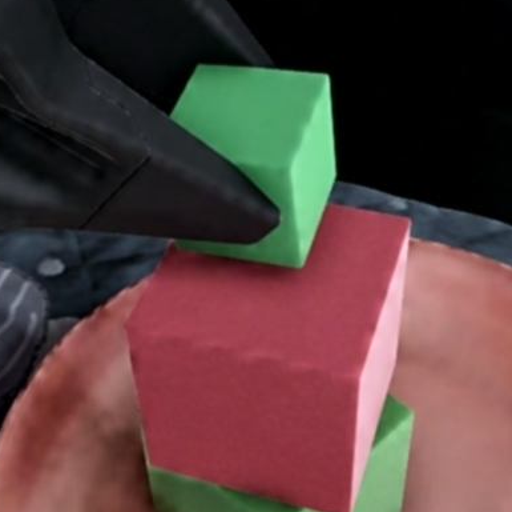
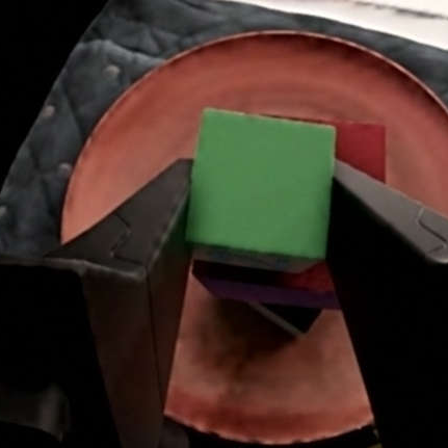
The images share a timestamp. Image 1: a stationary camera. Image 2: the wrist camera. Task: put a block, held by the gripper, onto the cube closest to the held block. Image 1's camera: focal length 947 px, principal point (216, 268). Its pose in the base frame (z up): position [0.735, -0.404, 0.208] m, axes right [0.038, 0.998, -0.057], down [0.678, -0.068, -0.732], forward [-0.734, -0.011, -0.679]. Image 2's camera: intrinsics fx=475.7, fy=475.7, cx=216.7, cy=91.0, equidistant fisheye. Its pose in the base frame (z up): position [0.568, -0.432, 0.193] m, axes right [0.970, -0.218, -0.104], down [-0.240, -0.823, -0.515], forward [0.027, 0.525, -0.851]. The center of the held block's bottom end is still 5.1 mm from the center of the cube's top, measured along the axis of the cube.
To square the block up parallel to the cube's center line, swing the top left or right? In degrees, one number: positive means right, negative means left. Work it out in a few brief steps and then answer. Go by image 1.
Lower end at (257, 211)
20 mm back along its center line: (246, 144)
If it were straight, that would be at (254, 137)
The difference has a component of 8.4 px left
At about 4.83 px/mm, that's 8.4 / 4.83 = 1.7 mm
Its top leans asin(1.7 / 20) = 5° that way, so its lower end points right
So: 5

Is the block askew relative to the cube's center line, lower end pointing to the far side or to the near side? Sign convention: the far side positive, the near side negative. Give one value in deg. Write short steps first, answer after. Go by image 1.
If it were straight, the block would be seen about 50° from end-on
It's seen about 45° from end-on
Its top leans 50 - 45 = 5° to the near side, so its lower end points to the far side
So: 5

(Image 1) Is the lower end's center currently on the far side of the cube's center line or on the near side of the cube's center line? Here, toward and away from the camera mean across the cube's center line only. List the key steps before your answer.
Image 1: lower end at (257, 211), cube at (273, 267)
Image 2: lower end at (251, 212), cube at (296, 197)
Let g be the gap along the axis, d the offset away from image 1's camera, and s the offset to the right in image 1
s ≈ -3.2 mm
In image 1 it looks 12.4 mm out along the axis: 0.73 g + 0.68 d + 0.01 s = 12.4
In image 2 it looks -10.8 mm across the axis (right is positive): -0.93 d - 0.36 s = -10.8
Solving: g = 5.1 mm, d = 12.9 mm
So: Far side

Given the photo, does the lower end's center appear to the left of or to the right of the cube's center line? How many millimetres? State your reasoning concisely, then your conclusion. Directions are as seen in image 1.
Lower end at (257, 211), cube at (273, 267)
Gap along the axis ≈ 5.1 mm
Pushed straight on, it lands at (258, 229)
Its miss has a component of 14.4 px left
Scale that way ≈ 4.53 px/mm
Offset = 14.4 / 4.53 = 3.2 mm
So: 3.2 mm left

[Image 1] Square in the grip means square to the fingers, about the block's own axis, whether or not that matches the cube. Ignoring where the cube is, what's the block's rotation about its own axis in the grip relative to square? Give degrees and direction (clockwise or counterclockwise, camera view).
9° clockwise
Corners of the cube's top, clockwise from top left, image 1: (205, 179), (412, 216), (360, 378), (121, 324)
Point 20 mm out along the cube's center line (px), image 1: (272, 194)
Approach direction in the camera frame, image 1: [0.06, 0.73, 0.68]
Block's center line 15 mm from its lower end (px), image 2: (256, 197)
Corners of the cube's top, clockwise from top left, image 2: (220, 108), (387, 123), (381, 295), (189, 275)
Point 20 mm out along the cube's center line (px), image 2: (300, 170)
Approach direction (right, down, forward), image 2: [0.10, 0.52, 0.85]
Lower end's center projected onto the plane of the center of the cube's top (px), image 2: (252, 217)

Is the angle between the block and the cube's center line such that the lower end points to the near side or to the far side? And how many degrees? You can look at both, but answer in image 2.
4° to the far side

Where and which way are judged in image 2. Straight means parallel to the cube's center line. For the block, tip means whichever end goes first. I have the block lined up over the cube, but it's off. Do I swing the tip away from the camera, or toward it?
Toward the camera.
